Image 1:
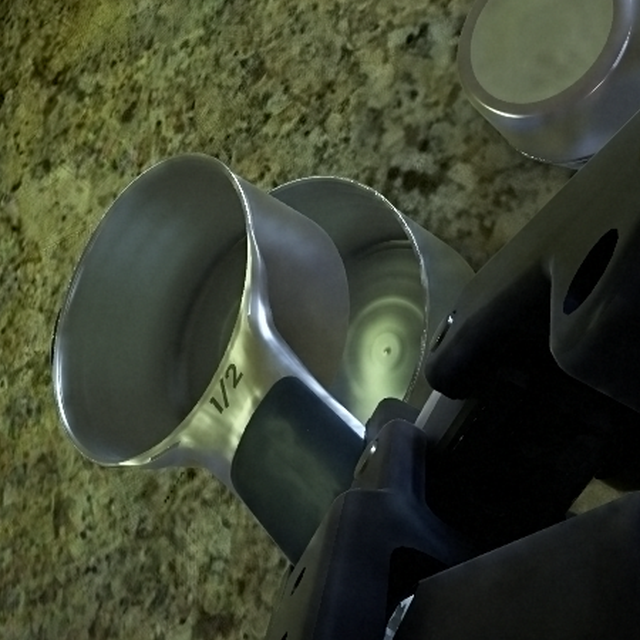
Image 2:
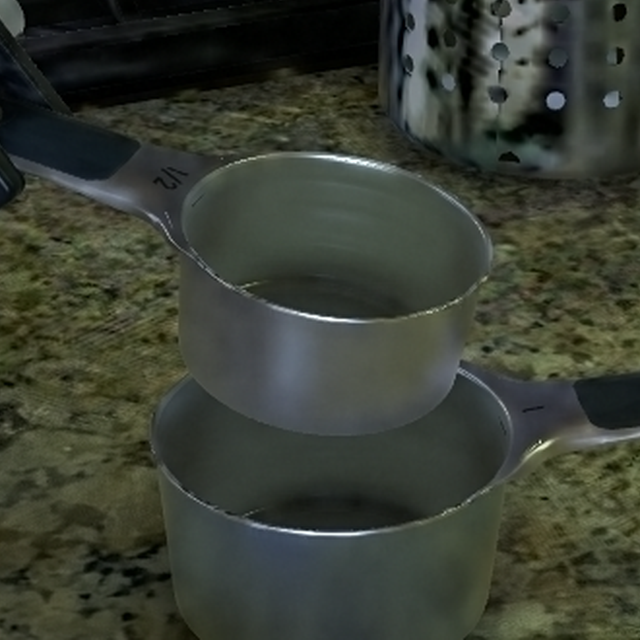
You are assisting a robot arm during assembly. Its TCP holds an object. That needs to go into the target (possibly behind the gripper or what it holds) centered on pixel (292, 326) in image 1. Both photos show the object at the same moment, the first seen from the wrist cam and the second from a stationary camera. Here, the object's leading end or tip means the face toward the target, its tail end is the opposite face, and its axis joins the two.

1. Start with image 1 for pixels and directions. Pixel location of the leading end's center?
[257, 337]
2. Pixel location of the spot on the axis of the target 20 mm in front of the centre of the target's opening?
[241, 313]
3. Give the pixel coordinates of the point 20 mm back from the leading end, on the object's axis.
[194, 318]
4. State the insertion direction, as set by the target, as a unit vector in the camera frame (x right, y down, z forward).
[0.56, 0.24, 0.79]
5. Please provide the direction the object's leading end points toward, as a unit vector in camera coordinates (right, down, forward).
[0.64, 0.30, 0.70]
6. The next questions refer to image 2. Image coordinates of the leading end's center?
[317, 356]
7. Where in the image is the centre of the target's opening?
[333, 427]
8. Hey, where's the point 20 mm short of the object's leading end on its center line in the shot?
[328, 285]
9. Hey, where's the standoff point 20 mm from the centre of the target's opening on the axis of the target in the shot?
[334, 354]
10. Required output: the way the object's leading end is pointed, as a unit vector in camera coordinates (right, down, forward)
[-0.15, 0.86, 0.49]
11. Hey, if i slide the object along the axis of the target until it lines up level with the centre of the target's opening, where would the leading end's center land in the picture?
[316, 416]
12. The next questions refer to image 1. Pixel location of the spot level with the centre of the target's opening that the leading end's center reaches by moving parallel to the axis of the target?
[299, 347]
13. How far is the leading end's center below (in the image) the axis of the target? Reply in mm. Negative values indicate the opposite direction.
5.0
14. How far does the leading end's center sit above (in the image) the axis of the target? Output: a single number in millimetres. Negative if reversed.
-5.0
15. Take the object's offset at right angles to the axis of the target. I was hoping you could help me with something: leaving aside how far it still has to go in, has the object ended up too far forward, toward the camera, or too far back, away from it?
forward
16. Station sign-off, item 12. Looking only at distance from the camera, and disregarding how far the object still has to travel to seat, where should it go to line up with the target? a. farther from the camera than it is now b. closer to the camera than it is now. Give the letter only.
a
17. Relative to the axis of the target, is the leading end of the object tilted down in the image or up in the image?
Down
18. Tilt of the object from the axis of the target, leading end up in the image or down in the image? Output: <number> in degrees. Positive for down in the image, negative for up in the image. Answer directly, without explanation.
3.1
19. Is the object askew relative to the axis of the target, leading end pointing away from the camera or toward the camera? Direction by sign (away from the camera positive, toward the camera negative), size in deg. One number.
-7.0
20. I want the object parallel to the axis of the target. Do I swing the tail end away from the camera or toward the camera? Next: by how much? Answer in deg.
7.0° toward
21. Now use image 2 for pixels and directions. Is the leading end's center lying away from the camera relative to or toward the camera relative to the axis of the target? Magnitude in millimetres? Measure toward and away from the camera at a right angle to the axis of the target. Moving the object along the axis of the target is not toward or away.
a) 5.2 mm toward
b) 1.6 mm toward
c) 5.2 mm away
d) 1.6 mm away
c
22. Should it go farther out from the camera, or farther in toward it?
Farther in toward the camera, 5.2 mm.
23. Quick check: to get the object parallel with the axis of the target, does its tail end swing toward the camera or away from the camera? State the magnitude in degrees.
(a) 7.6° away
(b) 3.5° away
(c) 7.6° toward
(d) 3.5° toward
b
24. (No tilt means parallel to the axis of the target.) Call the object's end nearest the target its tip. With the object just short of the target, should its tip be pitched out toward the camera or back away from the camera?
Out toward the camera
